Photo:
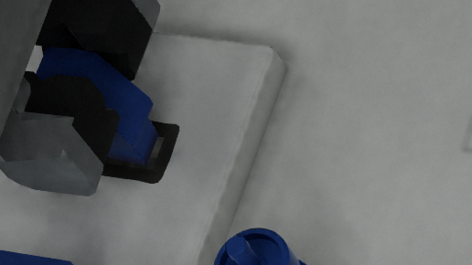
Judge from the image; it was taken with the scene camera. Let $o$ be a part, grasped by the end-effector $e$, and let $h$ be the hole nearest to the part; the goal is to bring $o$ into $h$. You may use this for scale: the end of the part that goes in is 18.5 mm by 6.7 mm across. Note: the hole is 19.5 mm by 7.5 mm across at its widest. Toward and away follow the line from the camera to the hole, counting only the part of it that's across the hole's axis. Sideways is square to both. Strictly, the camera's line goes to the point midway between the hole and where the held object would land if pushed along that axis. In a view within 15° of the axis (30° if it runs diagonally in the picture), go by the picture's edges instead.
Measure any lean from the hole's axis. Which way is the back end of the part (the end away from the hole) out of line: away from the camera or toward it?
Toward it
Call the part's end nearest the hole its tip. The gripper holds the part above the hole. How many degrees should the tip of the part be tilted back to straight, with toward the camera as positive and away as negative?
+5°
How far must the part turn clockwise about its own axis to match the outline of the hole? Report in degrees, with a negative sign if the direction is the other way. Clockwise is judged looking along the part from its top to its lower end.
-1
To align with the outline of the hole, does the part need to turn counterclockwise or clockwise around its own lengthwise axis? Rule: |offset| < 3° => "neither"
neither
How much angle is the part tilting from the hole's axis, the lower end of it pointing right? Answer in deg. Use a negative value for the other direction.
-4
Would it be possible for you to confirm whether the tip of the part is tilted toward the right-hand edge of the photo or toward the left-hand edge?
It is tilted toward the left-hand edge.
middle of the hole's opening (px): [113, 146]
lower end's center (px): [107, 140]
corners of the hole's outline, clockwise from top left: [75, 122], [165, 135], [152, 170], [61, 156]
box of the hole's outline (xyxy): [61, 122, 165, 170]
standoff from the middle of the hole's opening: 3 mm
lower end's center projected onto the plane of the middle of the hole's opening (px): [114, 148]
